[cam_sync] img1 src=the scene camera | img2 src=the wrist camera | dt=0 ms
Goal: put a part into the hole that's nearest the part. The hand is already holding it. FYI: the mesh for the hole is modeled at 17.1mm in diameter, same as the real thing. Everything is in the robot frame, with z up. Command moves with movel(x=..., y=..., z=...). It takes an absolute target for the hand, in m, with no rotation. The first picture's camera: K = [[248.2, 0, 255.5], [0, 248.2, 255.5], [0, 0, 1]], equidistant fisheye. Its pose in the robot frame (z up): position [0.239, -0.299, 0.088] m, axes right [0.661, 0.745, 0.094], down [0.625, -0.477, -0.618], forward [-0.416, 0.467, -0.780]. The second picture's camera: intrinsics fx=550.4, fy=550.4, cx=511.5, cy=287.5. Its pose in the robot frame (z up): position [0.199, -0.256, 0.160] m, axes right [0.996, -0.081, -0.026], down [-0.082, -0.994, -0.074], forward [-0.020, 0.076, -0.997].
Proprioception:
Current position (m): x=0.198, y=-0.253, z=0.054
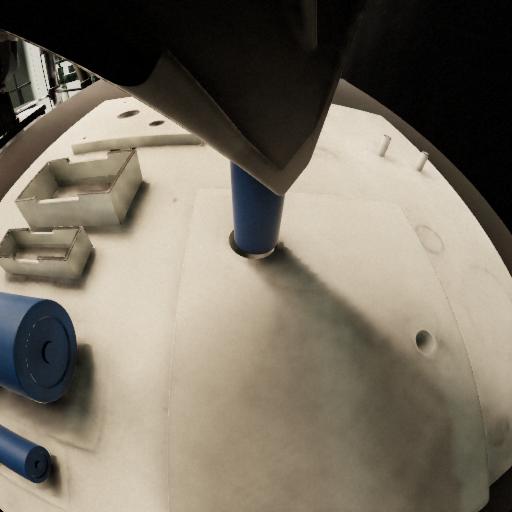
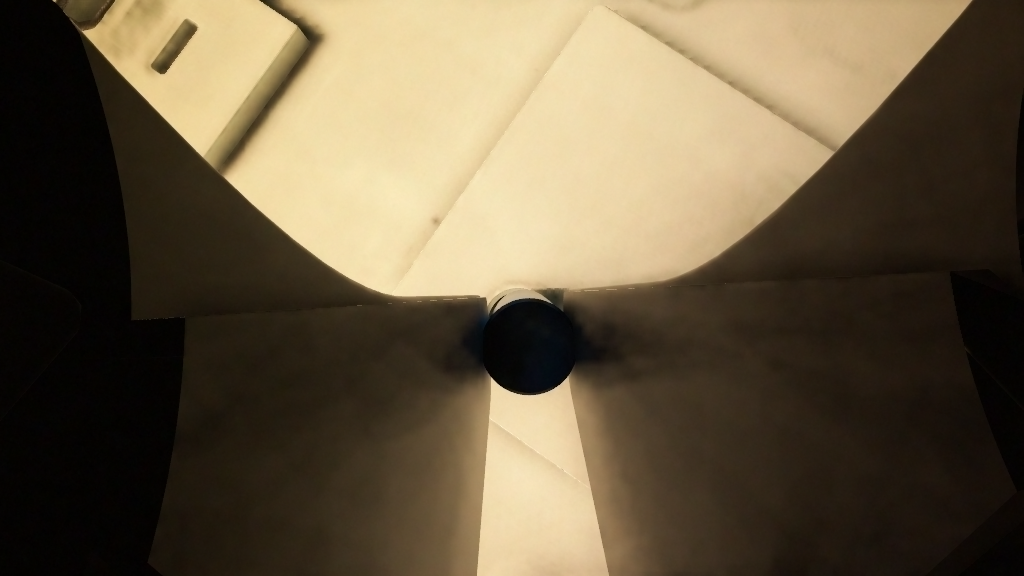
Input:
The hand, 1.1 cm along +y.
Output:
movel(x=0.198, y=-0.242, z=0.054)

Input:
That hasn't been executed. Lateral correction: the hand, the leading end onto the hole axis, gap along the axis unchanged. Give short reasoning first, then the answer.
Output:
Now at x=0.198, y=-0.253, z=0.054
Move by x=-0.002, y=0.000, z=0.000
x: 0.198 - 0.002 = 0.196
y: -0.253 + 0.000 = -0.253
z: 0.054 + 0.000 = 0.054
Answer: movel(x=0.196, y=-0.253, z=0.054)
